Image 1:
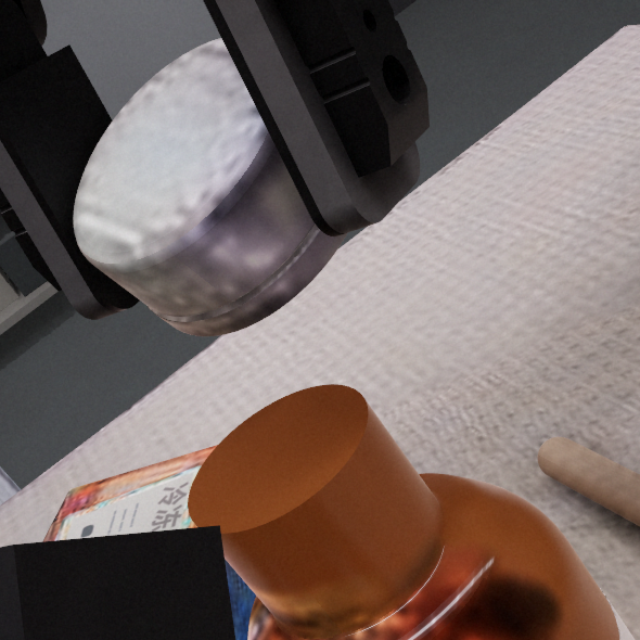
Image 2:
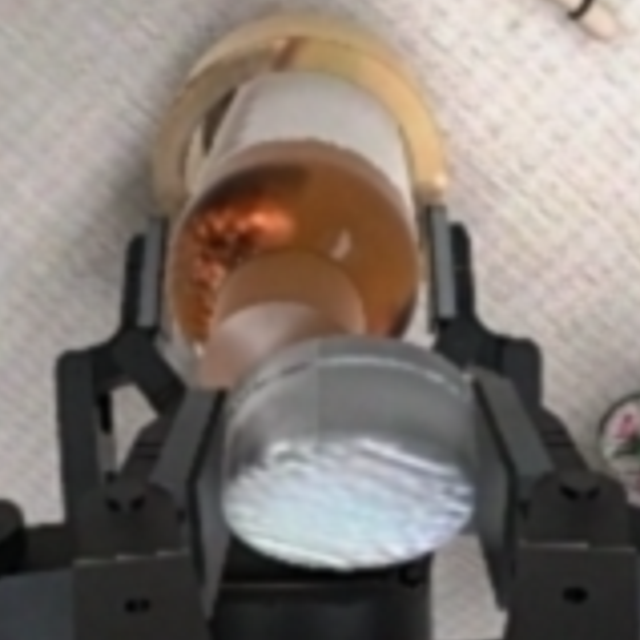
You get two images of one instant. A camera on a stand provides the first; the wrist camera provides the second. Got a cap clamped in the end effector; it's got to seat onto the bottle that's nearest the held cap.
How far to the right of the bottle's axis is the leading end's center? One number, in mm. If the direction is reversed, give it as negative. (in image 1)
+18.5
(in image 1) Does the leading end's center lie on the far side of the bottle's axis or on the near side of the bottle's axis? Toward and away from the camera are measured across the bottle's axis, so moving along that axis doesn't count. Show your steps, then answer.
Image 1: leading end at (257, 219), bottle at (276, 455)
Image 2: leading end at (350, 414), bottle at (281, 376)
Let g be the gap along the axis, d the offset away from image 1's camera, and s the offset to the right in image 1
s ≈ 18.5 mm
In image 1 it looks 30.1 mm out along the axis: 0.88 g + 0.48 d - 0.03 s = 30.1
In image 2 it looks 5.6 mm out along the axis: 0.52 g - 0.58 d - 0.62 s = 5.6
Solving: g = 34.2 mm, d = 1.2 mm
Answer: far side
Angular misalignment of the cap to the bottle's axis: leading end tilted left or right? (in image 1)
right
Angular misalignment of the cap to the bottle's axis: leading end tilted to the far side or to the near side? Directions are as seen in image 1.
far side
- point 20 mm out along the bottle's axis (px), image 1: (208, 363)
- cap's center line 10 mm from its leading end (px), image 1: (214, 180)
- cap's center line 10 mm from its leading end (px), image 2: (351, 464)
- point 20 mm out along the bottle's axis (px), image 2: (278, 432)
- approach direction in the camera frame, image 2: [0.01, -0.35, 0.94]
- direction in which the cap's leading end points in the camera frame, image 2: [0.01, -0.64, 0.77]
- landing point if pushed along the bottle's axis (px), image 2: (345, 318)
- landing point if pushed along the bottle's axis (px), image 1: (367, 387)
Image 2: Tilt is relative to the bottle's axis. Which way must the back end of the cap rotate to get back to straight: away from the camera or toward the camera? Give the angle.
Toward the camera, 19°
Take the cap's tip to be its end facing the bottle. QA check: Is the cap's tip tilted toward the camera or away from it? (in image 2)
The tip is tilted 19° toward the camera.
